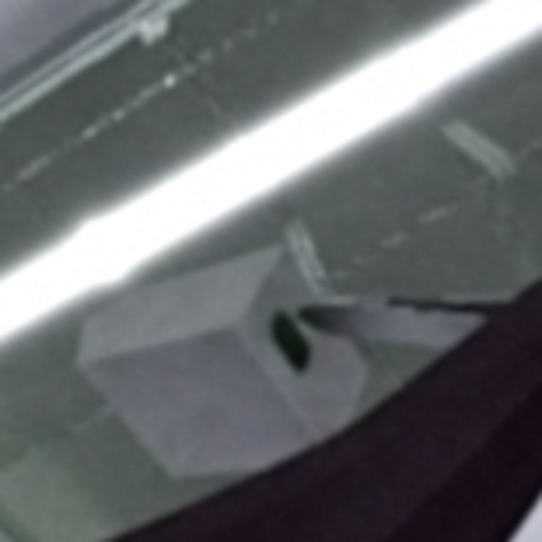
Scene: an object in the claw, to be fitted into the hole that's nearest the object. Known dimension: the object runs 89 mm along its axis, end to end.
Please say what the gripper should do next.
Swing the object's back end 11.8° up in the image and 16.7° away from the camera, pivoting on its leading end. Shift the object 0.39 cm down in the image. Then slide it straight in.
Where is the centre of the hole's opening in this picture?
(291, 341)
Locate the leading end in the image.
(299, 315)
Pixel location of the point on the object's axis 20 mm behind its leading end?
(388, 320)
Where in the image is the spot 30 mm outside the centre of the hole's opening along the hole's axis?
(452, 301)
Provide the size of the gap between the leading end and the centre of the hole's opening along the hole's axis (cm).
0.31
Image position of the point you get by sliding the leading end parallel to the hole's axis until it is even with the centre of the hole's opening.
(284, 319)
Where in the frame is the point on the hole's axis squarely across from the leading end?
(306, 338)
